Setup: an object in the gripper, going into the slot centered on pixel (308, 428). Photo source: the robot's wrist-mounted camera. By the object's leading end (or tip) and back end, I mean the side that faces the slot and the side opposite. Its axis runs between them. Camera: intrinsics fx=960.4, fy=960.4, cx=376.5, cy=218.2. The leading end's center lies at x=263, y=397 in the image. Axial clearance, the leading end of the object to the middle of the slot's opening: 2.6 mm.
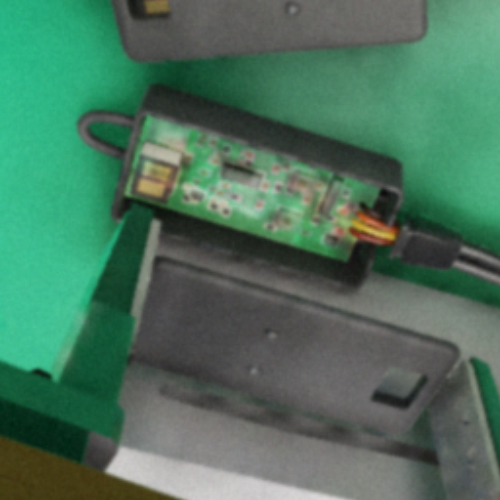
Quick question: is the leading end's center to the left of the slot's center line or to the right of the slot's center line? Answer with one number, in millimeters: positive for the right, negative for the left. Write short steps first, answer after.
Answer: Leading end at x=263, y=397, slot at x=308, y=428
Gap along the axis ≈ 2.6 mm
Pushed straight in, it lands at x=260, y=404
Its miss has a component of 53.5 px to the left
Scale that way ≈ 4.42 px/mm
Offset = 53.5 / 4.42 = 12.1 mm
Answer: -12.1
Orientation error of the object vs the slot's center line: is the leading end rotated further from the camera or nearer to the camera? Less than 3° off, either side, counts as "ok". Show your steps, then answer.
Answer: If it were straight, the object would be seen about 45° from end-on
It's seen about 36° from end-on
Its back end leans 45 - 36 = 9° nearer to the camera, so its leading end points further from the camera
Answer: Further
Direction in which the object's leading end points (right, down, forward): [-0.35, 0.66, 0.67]
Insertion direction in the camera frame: [-0.35, 0.76, 0.55]
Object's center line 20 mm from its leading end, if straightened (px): x=290, y=335
